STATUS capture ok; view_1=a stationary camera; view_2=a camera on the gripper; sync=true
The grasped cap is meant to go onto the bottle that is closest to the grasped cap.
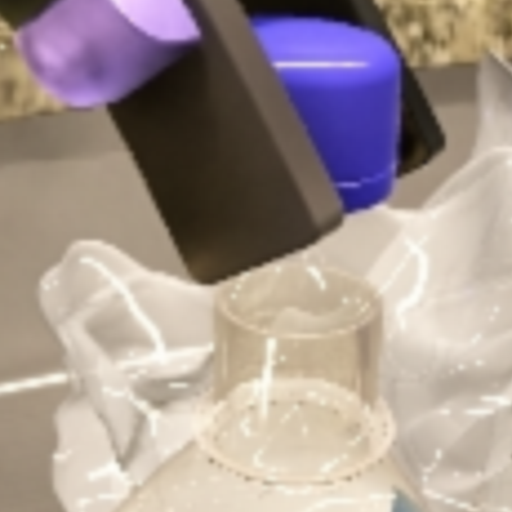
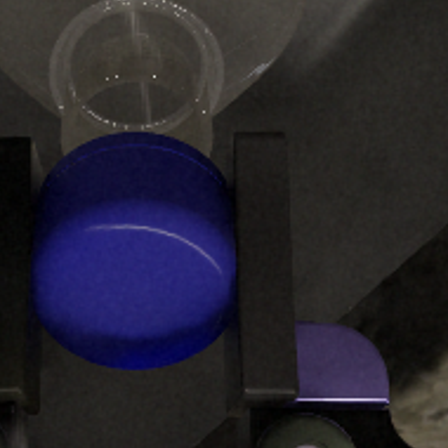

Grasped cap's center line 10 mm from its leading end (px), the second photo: [134, 258]

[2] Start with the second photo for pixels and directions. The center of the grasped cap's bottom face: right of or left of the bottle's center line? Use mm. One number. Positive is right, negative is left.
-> -0.4
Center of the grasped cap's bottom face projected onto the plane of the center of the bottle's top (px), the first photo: [287, 294]
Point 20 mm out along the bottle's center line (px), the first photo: [300, 166]
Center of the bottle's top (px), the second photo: [136, 140]

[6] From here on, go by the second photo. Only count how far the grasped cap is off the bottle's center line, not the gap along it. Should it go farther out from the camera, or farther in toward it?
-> Farther in toward the camera, 2.1 mm.

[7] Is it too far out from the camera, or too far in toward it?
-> Too far out from the camera, 2.1 mm.
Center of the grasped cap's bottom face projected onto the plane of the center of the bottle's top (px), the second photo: [134, 151]
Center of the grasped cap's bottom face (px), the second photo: [134, 218]
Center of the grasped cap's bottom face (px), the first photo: [288, 174]

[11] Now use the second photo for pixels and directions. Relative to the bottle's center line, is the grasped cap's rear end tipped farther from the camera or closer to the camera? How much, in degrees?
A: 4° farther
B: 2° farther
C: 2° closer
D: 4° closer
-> D
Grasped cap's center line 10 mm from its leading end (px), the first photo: [291, 105]
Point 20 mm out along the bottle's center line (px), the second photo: [137, 214]
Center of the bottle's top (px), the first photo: [298, 298]
